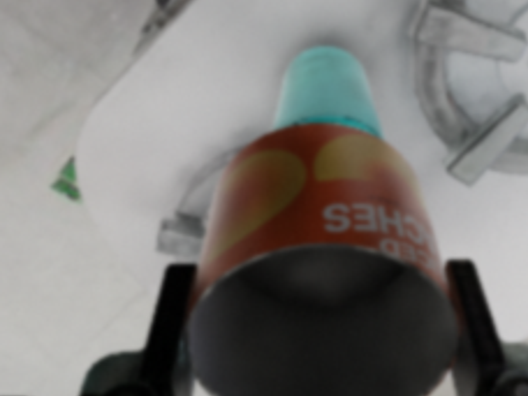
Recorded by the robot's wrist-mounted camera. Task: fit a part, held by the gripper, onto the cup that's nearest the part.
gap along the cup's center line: 41.0 mm
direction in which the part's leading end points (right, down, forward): [-0.05, -0.60, 0.80]

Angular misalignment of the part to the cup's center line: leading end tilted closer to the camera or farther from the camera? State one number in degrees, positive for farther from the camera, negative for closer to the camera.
4

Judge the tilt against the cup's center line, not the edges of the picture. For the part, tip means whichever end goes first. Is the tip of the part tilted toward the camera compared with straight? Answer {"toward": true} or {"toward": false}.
{"toward": false}
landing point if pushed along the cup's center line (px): (318, 142)
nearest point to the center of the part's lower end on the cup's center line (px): (330, 246)
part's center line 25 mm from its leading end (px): (320, 268)
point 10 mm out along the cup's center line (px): (328, 188)

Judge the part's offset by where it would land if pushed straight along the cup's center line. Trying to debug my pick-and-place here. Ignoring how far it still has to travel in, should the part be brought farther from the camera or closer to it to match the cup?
Farther

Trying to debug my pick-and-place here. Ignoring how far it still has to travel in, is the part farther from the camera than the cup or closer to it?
Closer
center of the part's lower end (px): (319, 215)
